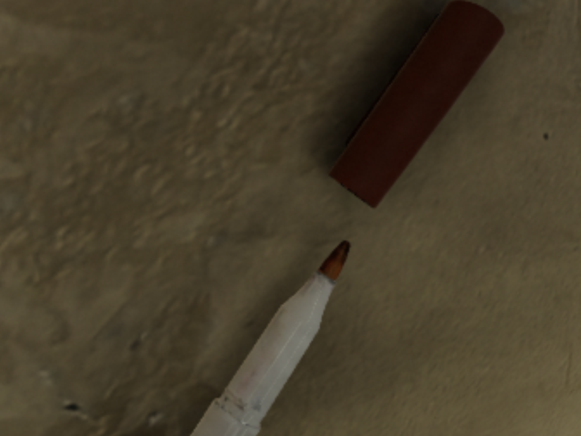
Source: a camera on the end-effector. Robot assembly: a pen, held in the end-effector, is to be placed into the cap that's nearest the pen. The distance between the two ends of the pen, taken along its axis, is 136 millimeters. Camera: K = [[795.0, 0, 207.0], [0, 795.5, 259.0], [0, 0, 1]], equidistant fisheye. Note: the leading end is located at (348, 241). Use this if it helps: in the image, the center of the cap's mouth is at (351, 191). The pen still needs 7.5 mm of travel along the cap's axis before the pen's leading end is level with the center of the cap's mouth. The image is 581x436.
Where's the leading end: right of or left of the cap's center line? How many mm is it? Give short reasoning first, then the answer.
Leading end at (348, 241), cap at (351, 191)
Gap along the axis ≈ 7.5 mm
Pushed straight in, it lands at (373, 207)
Its miss has a component of 26.9 px right
Scale that way ≈ 5.58 px/mm
Offset = 26.9 / 5.58 = 4.8 mm
So: 4.8 mm right

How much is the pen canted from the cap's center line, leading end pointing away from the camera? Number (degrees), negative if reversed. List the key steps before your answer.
Leading end at (348, 241)
30 mm back along its center line: (257, 383)
If it were straight, that would be at (247, 373)
The difference has a component of 3.0 px towards the camera
At about 1.32 px/mm, that's 3.0 / 1.32 = 2.3 mm
Its tail end leans asin(2.3 / 30) = 4° that way, so its leading end points away from the camera
So: 4

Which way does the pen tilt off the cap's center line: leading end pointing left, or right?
left
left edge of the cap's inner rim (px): (330, 176)
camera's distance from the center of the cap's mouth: 14.6 cm
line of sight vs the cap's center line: 89°
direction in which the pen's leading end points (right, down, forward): [0.53, -0.85, -0.07]
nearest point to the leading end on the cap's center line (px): (327, 224)
